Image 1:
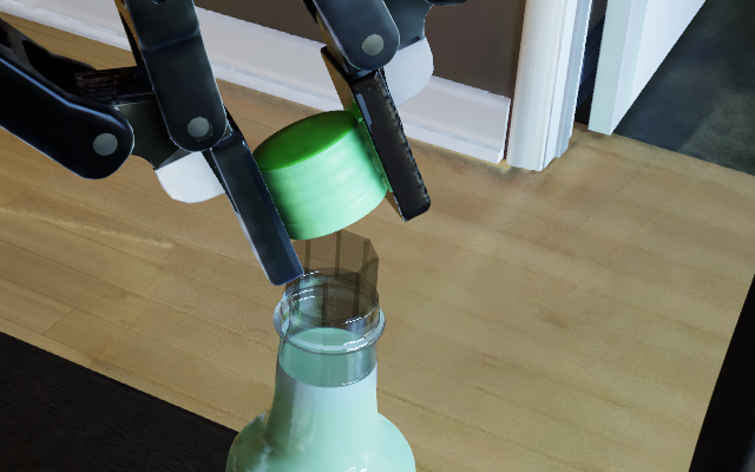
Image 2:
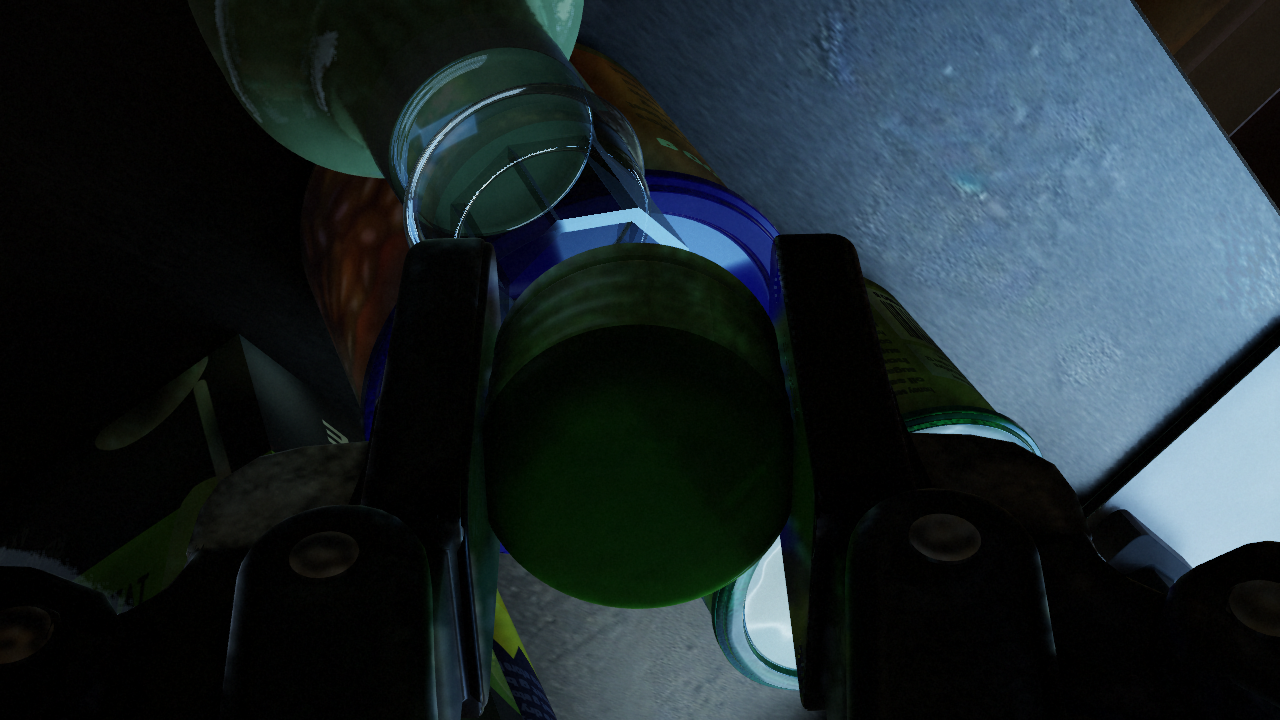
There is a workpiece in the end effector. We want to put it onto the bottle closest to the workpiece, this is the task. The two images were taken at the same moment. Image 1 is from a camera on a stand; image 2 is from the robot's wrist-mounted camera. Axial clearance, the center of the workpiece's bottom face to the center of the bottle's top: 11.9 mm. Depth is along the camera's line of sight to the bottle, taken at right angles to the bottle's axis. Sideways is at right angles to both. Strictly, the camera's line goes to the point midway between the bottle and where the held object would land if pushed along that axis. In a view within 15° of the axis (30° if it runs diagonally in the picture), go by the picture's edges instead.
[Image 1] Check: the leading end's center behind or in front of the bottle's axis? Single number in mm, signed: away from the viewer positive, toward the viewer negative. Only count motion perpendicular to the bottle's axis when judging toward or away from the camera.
0
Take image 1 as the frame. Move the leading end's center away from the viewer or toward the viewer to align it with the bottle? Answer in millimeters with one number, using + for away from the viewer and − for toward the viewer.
0
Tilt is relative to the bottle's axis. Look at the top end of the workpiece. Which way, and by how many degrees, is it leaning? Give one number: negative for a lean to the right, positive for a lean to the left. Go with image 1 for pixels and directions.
+25.9°
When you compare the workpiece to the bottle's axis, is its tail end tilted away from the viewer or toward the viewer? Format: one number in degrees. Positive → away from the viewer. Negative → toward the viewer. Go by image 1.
7.9
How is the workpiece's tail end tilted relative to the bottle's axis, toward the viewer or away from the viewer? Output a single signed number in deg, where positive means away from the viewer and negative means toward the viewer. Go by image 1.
7.9
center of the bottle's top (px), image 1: (332, 252)
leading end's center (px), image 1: (333, 208)
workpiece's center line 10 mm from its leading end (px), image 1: (315, 169)
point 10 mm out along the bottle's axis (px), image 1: (334, 215)
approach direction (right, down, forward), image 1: [-0.06, 0.84, 0.55]
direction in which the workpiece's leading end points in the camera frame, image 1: [0.38, 0.84, 0.40]
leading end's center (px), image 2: (637, 378)
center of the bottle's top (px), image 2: (592, 300)
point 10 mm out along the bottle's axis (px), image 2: (632, 364)
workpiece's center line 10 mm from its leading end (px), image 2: (637, 430)
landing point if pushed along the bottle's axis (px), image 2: (588, 301)
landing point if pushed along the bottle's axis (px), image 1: (331, 253)
